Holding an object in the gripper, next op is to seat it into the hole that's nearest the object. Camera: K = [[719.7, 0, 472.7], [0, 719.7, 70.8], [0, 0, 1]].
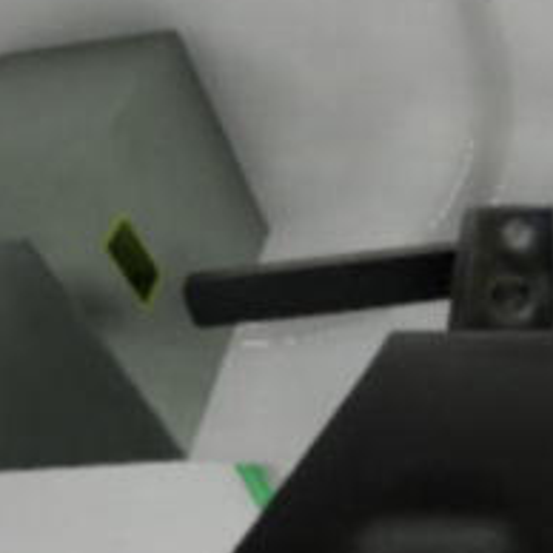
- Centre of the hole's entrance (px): (134, 261)
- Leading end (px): (189, 301)
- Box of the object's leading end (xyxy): [178, 272, 199, 330]
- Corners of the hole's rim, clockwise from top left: (124, 216), (159, 273), (144, 305), (106, 247)
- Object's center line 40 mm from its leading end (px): (400, 275)
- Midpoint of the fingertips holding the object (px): (523, 245)
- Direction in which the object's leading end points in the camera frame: [-0.99, 0.12, 0.00]
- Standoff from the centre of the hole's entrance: 8 mm
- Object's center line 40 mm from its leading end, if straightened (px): (395, 282)
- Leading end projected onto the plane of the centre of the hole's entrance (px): (150, 305)
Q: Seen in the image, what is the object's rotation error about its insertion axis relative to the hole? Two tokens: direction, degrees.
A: clockwise 10.1
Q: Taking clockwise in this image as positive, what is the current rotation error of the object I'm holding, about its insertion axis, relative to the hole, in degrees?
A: +10.1°
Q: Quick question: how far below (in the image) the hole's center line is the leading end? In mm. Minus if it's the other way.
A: 8
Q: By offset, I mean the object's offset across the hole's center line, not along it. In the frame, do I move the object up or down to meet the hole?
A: up
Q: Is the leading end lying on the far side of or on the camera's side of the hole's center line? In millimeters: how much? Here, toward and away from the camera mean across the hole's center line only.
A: Far side, 5 mm
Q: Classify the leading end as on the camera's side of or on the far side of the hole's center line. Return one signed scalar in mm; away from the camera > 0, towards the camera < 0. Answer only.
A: 5
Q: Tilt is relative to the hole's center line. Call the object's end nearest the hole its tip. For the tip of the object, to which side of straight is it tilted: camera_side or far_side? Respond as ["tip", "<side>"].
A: ["tip", "camera_side"]
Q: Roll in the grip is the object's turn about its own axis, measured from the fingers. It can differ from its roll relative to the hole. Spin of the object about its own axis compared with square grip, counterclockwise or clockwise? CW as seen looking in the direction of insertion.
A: Clockwise
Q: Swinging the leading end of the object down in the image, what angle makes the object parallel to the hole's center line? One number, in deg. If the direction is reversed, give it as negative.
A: -1.5
